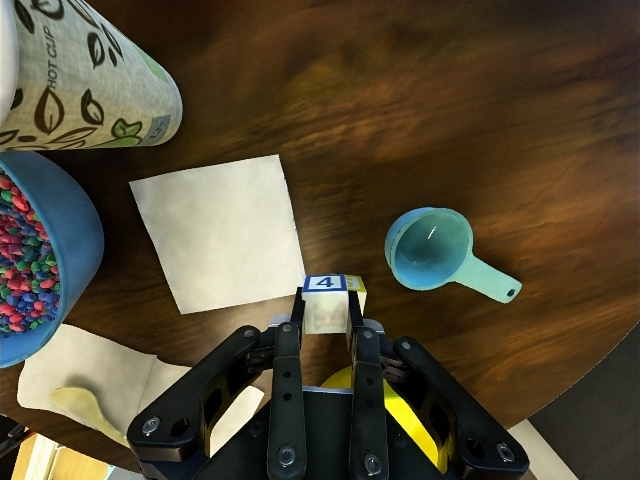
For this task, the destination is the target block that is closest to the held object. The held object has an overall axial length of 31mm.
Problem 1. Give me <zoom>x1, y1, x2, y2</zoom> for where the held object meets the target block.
<zoom>250, 220, 380, 350</zoom>
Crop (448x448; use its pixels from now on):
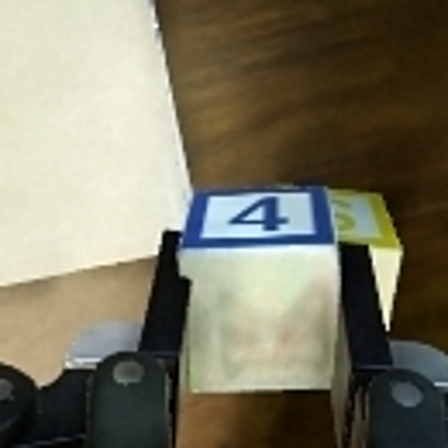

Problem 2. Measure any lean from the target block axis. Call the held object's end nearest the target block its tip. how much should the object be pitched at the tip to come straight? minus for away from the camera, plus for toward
+5°

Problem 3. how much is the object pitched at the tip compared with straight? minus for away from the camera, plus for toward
-5°

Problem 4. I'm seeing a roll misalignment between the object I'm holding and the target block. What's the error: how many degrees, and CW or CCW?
10° CCW

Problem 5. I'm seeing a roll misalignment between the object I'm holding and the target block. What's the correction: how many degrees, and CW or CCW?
10° CW

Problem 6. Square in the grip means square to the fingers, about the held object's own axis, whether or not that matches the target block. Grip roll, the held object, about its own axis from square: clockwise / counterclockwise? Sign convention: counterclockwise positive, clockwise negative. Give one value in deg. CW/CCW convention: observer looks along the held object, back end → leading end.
8

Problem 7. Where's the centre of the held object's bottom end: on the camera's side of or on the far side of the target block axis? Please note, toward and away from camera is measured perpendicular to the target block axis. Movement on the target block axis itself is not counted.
camera's side

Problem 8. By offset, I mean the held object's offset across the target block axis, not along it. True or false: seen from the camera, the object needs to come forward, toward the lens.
False
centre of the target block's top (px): (330, 301)
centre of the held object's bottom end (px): (263, 250)
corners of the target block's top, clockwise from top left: (273, 237), (404, 249), (384, 361), (259, 350)
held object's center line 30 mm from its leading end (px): (263, 319)
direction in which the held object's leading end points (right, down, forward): [0.03, -0.21, 0.98]
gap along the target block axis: 2.3 mm
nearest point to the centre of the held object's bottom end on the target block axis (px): (331, 306)
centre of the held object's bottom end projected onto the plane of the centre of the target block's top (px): (263, 245)
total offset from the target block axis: 21.1 mm
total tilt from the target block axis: 5 deg
